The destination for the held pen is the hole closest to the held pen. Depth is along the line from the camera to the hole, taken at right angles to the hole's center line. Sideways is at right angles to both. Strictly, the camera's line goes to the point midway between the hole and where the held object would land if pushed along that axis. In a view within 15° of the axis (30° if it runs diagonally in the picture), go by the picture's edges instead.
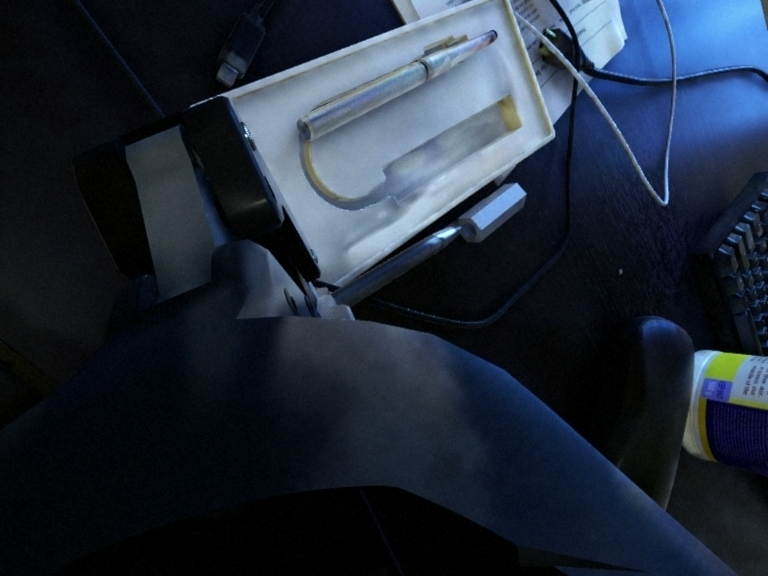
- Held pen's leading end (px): (458, 228)
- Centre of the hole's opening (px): (469, 230)
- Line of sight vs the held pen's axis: 41 degrees
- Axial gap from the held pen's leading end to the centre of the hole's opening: 5 mm
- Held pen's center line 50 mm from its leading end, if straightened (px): (395, 277)
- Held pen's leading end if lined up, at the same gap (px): (464, 234)
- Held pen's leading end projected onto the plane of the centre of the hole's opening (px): (464, 224)
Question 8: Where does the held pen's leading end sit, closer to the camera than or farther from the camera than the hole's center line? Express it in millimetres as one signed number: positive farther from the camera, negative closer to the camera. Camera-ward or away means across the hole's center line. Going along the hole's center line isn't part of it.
0
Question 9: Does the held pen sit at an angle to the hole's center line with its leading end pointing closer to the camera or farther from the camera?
Farther
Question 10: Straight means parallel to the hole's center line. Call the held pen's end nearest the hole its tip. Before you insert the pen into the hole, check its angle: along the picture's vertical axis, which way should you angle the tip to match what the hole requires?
Up
